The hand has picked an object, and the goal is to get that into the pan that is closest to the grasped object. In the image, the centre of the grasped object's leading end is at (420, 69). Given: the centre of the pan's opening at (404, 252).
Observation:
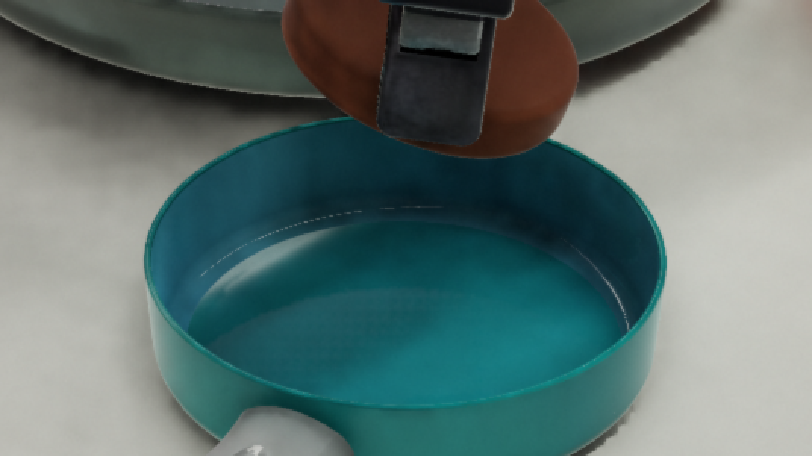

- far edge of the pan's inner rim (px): (406, 116)
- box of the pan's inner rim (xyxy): [151, 116, 659, 404]
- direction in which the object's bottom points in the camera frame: [-0.33, 0.75, 0.58]
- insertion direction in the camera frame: [0.00, 0.81, 0.58]
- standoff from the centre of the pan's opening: 31.6 mm
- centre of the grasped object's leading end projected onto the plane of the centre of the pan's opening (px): (418, 190)
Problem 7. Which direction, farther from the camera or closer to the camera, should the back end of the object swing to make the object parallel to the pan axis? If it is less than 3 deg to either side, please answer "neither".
neither
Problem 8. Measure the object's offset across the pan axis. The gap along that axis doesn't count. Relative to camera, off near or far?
Far
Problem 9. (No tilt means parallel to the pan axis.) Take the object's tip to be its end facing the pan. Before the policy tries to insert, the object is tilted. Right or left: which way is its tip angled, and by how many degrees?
Left, 19 degrees
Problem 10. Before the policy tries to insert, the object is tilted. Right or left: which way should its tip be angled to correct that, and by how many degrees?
Right, 19 degrees
